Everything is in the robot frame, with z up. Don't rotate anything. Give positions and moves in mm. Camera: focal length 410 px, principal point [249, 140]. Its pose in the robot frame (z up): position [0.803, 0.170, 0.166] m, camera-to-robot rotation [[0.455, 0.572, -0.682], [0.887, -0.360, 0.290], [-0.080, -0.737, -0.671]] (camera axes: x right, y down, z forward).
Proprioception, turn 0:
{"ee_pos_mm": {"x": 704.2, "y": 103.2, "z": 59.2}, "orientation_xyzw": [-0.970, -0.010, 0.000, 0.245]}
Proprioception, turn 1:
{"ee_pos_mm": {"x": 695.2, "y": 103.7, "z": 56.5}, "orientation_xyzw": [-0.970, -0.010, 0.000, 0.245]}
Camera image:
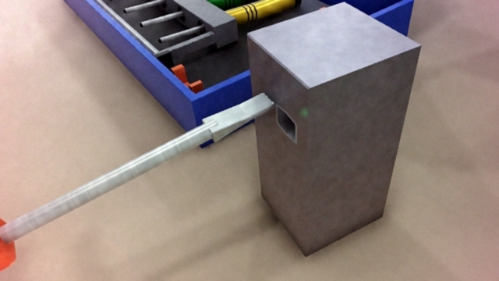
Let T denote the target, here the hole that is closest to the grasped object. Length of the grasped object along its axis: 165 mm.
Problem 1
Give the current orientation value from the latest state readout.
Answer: [-0.970, -0.010, 0.000, 0.245]

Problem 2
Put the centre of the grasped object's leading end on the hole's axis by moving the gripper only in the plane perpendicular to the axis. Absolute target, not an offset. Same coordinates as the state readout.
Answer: {"x": 706.0, "y": 103.7, "z": 52.3}

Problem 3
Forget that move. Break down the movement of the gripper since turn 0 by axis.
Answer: {"x": -9.0, "y": 0.5, "z": -2.7}

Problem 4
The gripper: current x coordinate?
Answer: 695.2 mm
